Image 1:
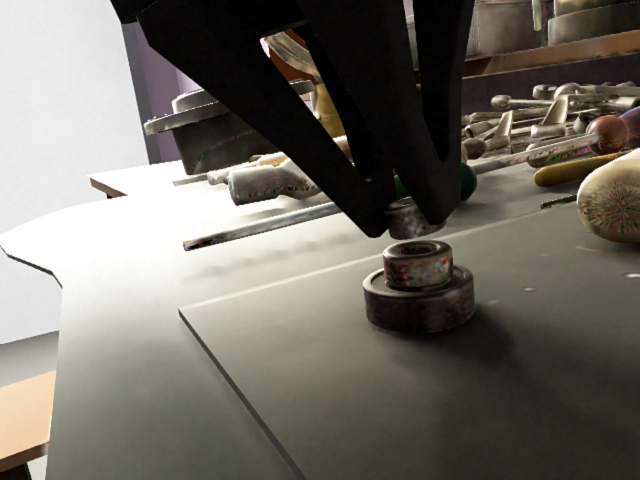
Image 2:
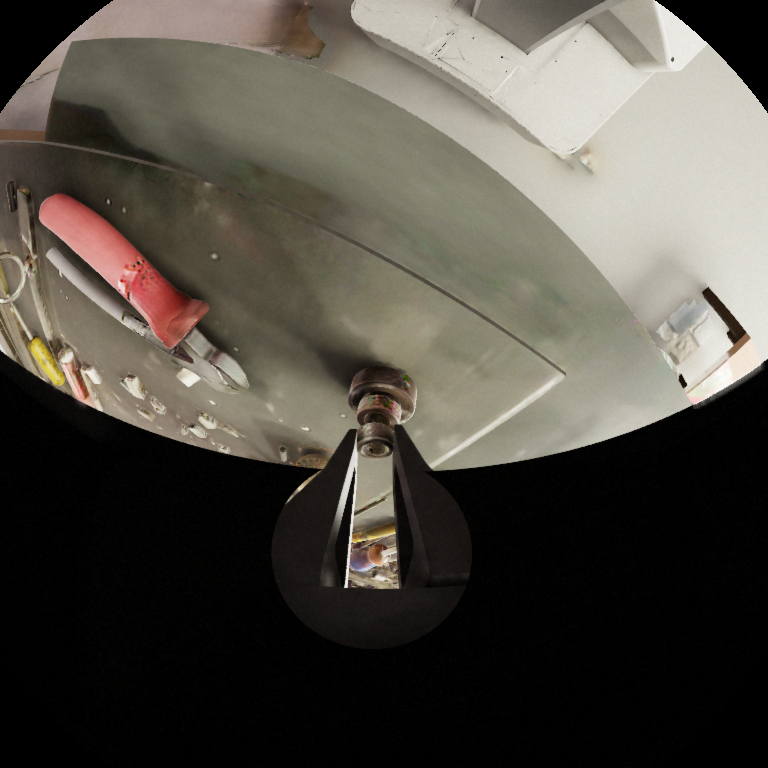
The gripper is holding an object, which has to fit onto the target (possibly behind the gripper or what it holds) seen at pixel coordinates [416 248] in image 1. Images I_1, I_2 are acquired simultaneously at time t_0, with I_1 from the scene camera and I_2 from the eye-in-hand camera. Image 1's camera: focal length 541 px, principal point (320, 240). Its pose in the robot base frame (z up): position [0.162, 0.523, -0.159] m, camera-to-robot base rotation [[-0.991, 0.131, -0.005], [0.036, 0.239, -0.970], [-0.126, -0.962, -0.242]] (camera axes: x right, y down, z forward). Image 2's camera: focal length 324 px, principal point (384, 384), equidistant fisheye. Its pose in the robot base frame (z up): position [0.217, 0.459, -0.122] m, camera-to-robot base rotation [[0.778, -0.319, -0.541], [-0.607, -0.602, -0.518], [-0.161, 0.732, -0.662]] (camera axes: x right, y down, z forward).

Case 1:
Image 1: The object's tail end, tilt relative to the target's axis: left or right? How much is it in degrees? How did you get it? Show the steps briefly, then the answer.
Leading end at (418, 231)
10 mm back along its center line: (409, 196)
If it were straight, that would be at (415, 196)
The difference has a component of 6.0 px left
At about 3.73 px/mm, that's 6.0 / 3.73 = 1.6 mm
Its tail end leans asin(1.6 / 10) = 9° that way, so its leading end points right
=> Left, 9 deg

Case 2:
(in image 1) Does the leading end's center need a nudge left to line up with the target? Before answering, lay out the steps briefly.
Leading end at (418, 231), target at (416, 248)
Gap along the axis ≈ 4.2 mm
Pushed straight on, it lands at (420, 246)
Its miss has a component of 3.7 px right
Scale that way ≈ 3.68 px/mm
Offset = 3.7 / 3.68 = 1.0 mm
=> Yes

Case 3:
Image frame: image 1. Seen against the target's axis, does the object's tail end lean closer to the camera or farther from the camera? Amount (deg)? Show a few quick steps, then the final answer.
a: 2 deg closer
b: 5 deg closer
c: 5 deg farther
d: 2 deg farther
If it were straight, the object would be seen about 76° from end-on
It's seen about 78° from end-on
Its tail end leans 78 - 76 = 2° farther from the camera, so its leading end points closer to the camera
=> d
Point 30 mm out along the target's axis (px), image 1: (407, 138)
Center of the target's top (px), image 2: (377, 422)
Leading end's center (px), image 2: (375, 432)
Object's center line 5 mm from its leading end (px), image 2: (375, 442)
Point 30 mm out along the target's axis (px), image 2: (363, 485)
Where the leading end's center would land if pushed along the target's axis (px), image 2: (377, 424)

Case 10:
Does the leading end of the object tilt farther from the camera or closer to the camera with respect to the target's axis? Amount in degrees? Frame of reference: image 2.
Farther, 3 deg

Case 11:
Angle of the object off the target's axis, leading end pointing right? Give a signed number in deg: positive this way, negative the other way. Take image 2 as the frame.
-9
